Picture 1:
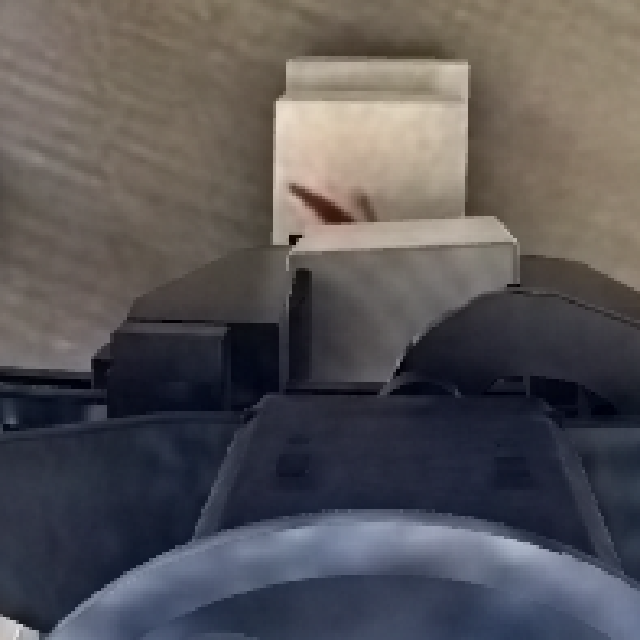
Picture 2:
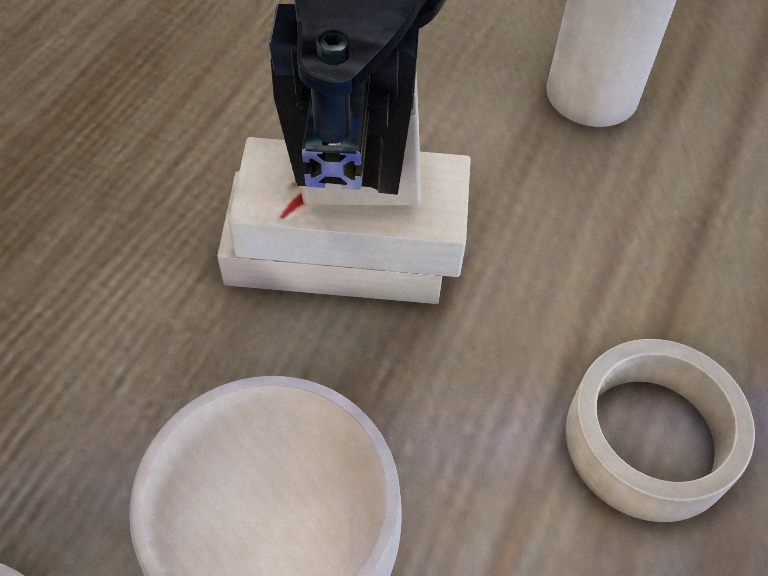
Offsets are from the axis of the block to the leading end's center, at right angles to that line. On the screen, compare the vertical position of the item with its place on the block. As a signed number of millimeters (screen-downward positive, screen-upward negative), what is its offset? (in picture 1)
+2.3 mm

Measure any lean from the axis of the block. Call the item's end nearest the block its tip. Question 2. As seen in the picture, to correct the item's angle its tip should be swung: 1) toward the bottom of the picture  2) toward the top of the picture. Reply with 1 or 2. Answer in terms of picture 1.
2

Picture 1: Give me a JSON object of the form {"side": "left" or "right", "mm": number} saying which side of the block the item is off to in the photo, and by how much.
{"side": "right", "mm": 5.4}

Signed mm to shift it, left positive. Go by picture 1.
5.4 mm

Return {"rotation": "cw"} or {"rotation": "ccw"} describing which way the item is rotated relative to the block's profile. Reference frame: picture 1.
{"rotation": "ccw"}

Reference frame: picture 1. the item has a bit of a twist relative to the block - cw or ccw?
ccw

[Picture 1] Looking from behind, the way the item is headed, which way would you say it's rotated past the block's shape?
Counterclockwise.
